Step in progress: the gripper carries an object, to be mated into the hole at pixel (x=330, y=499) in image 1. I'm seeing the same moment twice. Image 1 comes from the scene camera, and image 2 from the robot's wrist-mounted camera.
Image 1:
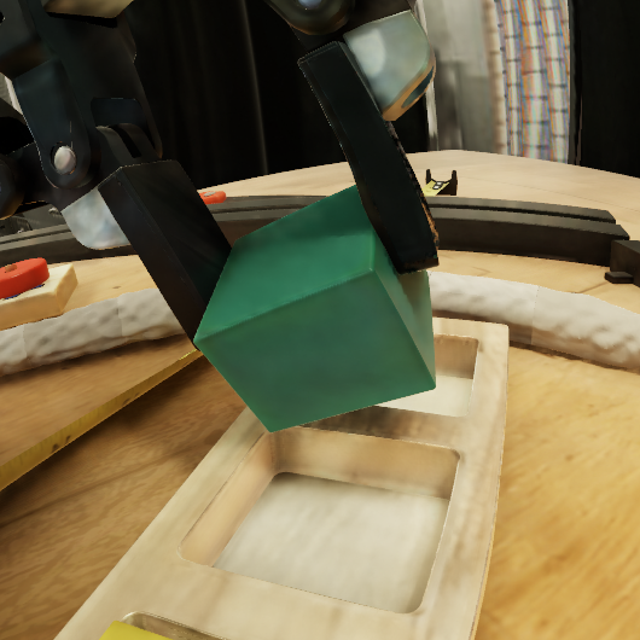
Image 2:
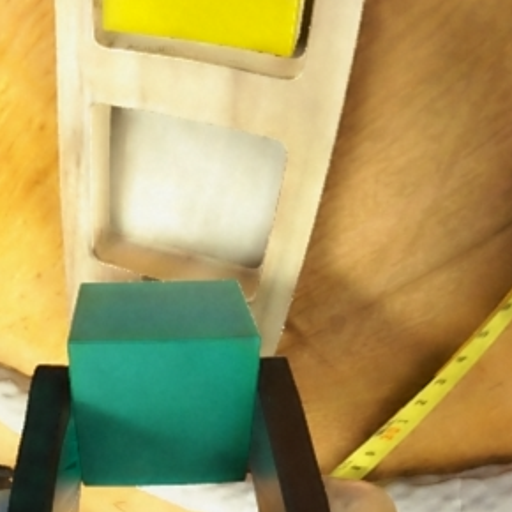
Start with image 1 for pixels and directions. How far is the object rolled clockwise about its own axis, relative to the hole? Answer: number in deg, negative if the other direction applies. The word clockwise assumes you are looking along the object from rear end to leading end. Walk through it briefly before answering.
Across its leading end, its midline runs from [283, 373] to [433, 325]
Matched to the hole, that would run from [285, 366] to [433, 332]
So it's rolled about 7° counterclockwise
Answer: -7
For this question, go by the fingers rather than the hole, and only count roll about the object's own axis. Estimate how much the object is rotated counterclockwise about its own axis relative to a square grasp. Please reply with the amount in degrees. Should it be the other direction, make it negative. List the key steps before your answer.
Across its leading end, its midline runs from [283, 373] to [433, 325]
Square in the fingers, that would run from [283, 374] to [433, 323]
So it's rolled about 1° clockwise
Answer: -1
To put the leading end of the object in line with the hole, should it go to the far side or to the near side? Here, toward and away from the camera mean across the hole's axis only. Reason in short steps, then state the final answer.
Image 1: leading end at [355, 349], hole at [330, 499]
Image 2: leading end at [159, 352], hole at [178, 208]
Let g be the gap along the axis, d the offset away from image 1's camera, and s the offset to the right in image 1
s ≈ 5.6 mm
In image 1 it looks 27.6 mm out along the axis: 0.77 g + 0.63 d - 0.02 s = 27.6
In image 2 it looks 12.0 mm across the axis (right is positive): 0.61 d - 0.79 s = 12.0
Solving: g = 14.0 mm, d = 26.9 mm
Answer: Near side
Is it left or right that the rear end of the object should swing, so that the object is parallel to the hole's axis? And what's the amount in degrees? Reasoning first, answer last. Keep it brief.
Leading end at [355, 349]
20 mm back along its center line: [301, 267]
If it were straight, that would be at [346, 246]
The difference has a component of 47.0 px left
At about 5.78 px/mm, that's 47.0 / 5.78 = 8.1 mm
Its rear end leans asin(8.1 / 20) = 24° that way, so its leading end points right
Answer: 24 degrees right
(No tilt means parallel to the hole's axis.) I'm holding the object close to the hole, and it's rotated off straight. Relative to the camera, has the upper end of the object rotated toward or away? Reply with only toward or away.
toward
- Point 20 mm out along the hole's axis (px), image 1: [323, 390]
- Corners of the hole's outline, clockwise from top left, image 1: [270, 423], [462, 450], [417, 618], [170, 556]
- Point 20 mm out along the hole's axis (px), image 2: [143, 268]
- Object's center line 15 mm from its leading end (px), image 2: [162, 393]
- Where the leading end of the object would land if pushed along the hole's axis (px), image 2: [179, 310]
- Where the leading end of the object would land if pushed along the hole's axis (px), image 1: [358, 413]
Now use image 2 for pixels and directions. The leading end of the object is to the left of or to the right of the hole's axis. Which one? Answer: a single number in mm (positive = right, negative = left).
10.1
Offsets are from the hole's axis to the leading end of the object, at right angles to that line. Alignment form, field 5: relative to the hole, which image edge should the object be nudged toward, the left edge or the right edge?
Left edge
